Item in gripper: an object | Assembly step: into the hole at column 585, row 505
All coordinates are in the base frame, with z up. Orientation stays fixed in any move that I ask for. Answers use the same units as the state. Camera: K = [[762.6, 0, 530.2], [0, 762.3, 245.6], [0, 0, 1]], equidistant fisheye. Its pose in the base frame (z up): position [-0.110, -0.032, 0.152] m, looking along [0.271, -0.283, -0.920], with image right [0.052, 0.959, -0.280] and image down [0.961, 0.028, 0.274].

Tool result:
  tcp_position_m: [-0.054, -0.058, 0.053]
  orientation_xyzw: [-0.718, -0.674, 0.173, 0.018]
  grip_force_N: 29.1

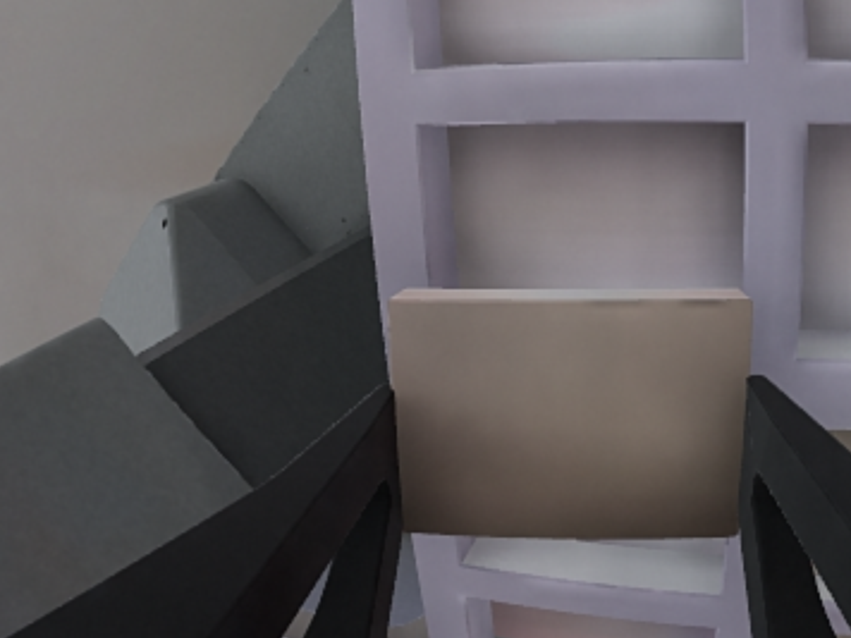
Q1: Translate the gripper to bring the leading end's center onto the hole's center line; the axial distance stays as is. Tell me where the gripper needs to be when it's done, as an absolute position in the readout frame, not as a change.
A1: [-0.022, -0.060, 0.053]

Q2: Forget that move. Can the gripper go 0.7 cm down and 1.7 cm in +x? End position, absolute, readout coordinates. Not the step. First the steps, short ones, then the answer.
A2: Now at [-0.054, -0.058, 0.053]
Move by [0.017, 0.000, -0.007]
x: -0.054 + 0.017 = -0.037
y: -0.058 + 0.000 = -0.058
z: 0.053 - 0.007 = 0.046
=> [-0.037, -0.058, 0.046]
